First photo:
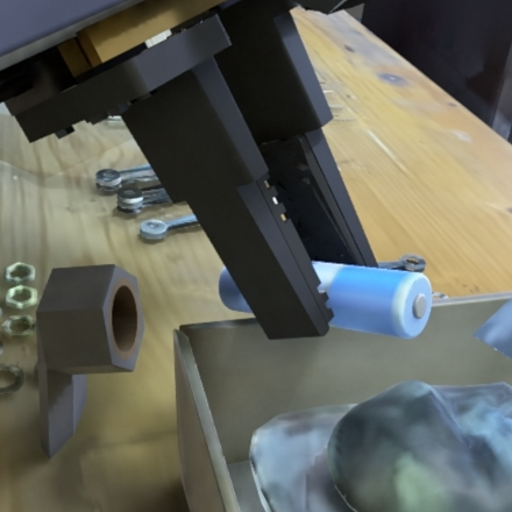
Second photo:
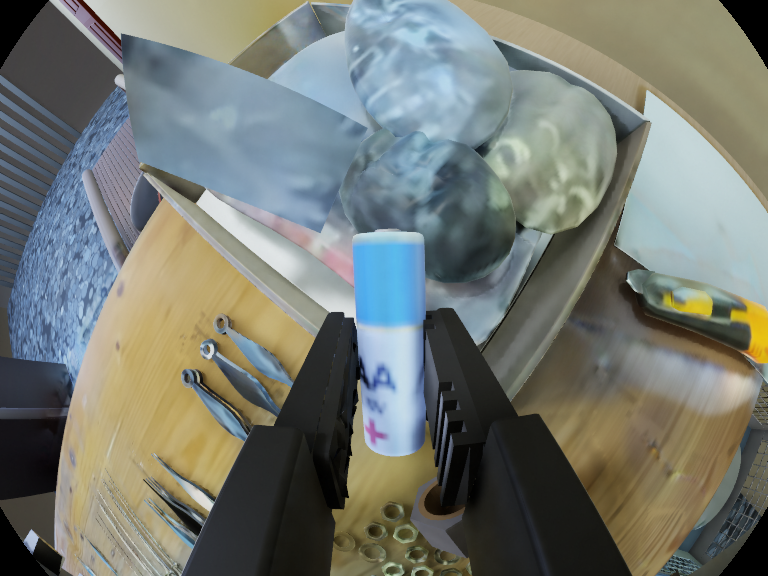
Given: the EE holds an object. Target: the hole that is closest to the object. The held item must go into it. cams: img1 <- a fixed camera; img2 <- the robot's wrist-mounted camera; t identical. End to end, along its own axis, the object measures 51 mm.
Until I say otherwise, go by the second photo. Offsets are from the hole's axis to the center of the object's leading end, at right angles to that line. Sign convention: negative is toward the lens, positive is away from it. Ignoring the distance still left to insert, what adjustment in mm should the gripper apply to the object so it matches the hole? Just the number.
5.9

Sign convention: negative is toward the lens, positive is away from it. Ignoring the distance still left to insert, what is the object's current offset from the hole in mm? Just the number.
-5.9

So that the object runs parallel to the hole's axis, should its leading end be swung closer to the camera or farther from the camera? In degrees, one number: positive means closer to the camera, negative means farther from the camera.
12.5

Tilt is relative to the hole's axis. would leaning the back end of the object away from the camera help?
yes

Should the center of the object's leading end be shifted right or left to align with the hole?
right

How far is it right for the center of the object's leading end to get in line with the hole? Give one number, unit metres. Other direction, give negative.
0.0048
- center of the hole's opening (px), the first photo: x=125, y=318
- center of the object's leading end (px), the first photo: x=235, y=281
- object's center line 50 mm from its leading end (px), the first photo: x=417, y=307
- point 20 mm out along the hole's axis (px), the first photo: x=199, y=314
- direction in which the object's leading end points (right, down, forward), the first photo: [-0.80, -0.08, 0.60]
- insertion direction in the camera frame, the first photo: [-0.98, 0.07, 0.19]
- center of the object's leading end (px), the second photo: x=395, y=441
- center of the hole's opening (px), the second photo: x=450, y=494
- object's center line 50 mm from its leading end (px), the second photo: x=388, y=234
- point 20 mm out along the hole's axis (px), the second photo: x=422, y=450
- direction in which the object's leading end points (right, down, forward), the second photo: [0.04, 0.99, 0.13]
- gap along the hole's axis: 0.0301 m
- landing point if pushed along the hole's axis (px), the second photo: x=443, y=512
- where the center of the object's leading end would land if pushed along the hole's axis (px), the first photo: x=122, y=289
